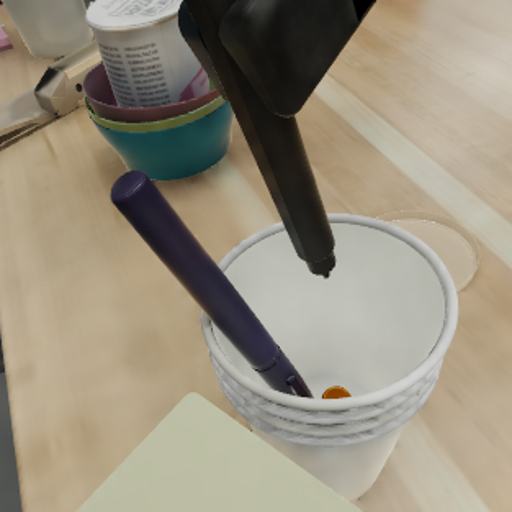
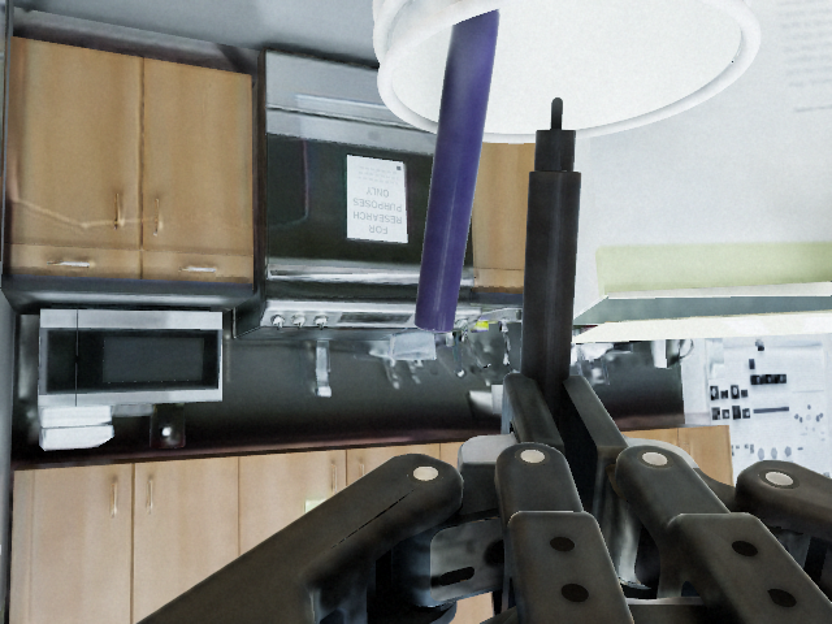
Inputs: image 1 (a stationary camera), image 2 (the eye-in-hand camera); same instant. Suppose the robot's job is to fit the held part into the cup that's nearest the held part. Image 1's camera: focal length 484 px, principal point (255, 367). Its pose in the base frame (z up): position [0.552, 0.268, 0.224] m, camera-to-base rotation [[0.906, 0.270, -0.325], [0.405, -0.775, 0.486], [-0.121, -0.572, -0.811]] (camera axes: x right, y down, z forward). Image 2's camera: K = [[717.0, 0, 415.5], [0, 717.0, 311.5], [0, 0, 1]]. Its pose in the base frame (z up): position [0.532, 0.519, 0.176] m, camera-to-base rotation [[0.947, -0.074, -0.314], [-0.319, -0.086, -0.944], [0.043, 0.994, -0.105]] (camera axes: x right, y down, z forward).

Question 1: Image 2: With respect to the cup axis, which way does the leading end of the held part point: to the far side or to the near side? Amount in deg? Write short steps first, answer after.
If it were straight, the held part would be seen about 68° from end-on
It's seen about 83° from end-on
Its tail end leans 83 - 68 = 15° to the far side, so its leading end points to the near side
So: 15° to the near side

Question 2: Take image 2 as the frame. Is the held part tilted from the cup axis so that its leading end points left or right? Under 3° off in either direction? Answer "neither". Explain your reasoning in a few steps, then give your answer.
Leading end at (557, 96)
50 mm back along its center line: (545, 329)
If it were straight, that would be at (573, 332)
The difference has a component of 28.4 px left
At about 4.78 px/mm, that's 28.4 / 4.78 = 5.9 mm
Its tail end leans asin(5.9 / 50) = 7° that way, so its leading end points right
So: right

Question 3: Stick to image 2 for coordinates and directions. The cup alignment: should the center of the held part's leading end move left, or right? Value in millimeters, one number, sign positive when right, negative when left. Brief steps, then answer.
Leading end at (557, 96), cup at (561, 82)
Gap along the axis ≈ 4.6 mm
Pushed straight in, it lands at (556, 76)
Its miss has a component of 4.4 px left
Scale that way ≈ 4.79 px/mm
Offset = 4.4 / 4.79 = 0.9 mm
So: 0.9

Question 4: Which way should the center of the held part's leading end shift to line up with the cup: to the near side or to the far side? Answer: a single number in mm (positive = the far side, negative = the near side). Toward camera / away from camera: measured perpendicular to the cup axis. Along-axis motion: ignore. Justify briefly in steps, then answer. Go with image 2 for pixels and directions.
Image 2: leading end at (557, 96), cup at (561, 82)
Image 1: leading end at (327, 276), cup at (324, 296)
Let g be the gap along the axis, d the offset away from image 2's camera, and s the offset to the right in image 2
s ≈ -0.9 mm
In image 2 it looks 2.8 mm out along the axis: 0.92 g + 0.39 d = 2.8
In image 1 it looks 5.8 mm out along the axis: 0.68 g - 0.66 d - 0.31 s = 5.8
Solving: g = 4.6 mm, d = -3.6 mm
So: 3.6

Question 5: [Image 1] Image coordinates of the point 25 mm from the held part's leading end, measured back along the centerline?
(306, 222)

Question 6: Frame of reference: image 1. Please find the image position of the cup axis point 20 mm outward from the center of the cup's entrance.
(324, 246)

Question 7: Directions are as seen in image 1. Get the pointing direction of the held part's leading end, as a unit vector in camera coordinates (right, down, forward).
[0.34, 0.41, 0.85]

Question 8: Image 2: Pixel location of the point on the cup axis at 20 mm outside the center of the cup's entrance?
(567, 172)

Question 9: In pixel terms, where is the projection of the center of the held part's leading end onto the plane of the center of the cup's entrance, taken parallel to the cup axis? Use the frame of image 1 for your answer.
(327, 287)

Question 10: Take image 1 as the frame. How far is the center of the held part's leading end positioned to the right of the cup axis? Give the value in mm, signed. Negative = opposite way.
0.8

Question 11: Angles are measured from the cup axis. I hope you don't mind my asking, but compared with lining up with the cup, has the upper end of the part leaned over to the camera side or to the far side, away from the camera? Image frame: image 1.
Camera side

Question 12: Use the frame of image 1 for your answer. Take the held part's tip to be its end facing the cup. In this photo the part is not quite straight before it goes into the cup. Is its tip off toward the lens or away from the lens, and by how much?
Away from the lens, 10°
